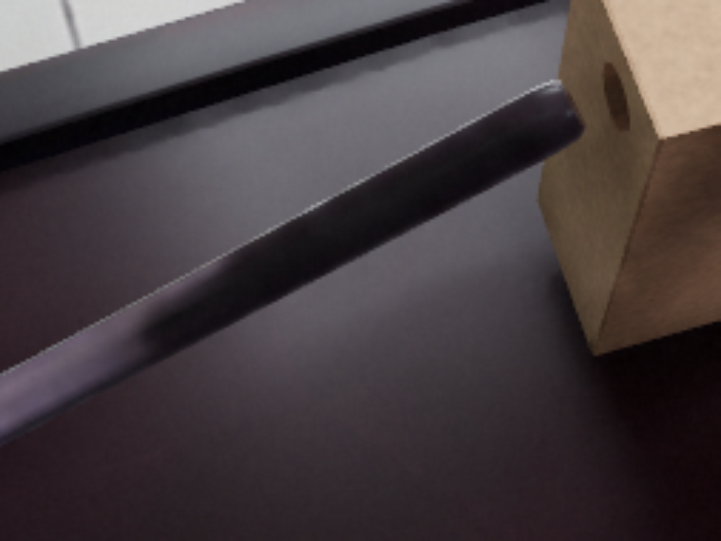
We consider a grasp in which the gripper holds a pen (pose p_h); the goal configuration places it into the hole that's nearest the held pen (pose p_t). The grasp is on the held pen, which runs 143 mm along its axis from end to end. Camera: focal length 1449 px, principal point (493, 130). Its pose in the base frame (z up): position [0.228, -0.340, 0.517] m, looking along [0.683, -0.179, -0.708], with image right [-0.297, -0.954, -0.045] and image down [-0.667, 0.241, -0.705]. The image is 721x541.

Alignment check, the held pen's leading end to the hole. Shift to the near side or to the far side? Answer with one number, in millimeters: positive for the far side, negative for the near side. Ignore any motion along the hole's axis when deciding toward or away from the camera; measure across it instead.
0.5
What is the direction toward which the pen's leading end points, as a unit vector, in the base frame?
[-0.06, -0.91, 0.40]
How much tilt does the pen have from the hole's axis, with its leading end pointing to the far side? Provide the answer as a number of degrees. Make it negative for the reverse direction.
-20
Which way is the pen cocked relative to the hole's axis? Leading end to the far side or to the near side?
Near side
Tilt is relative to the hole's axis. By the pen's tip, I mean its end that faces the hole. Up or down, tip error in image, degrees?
Up 14°
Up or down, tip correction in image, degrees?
Down 14°
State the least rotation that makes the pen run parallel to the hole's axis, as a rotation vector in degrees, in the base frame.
[24, 0, 4]
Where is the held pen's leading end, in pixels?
(573, 105)
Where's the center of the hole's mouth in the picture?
(616, 98)
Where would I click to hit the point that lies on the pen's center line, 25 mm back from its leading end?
(407, 194)
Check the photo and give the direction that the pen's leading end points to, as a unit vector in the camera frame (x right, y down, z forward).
[0.87, -0.46, -0.16]
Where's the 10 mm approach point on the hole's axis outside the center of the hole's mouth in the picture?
(543, 117)
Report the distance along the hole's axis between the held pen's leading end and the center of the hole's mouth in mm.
5.9 mm
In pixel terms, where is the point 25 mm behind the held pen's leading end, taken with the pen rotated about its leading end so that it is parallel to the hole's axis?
(386, 152)
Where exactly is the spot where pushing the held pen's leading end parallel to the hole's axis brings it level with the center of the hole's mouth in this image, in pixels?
(616, 95)
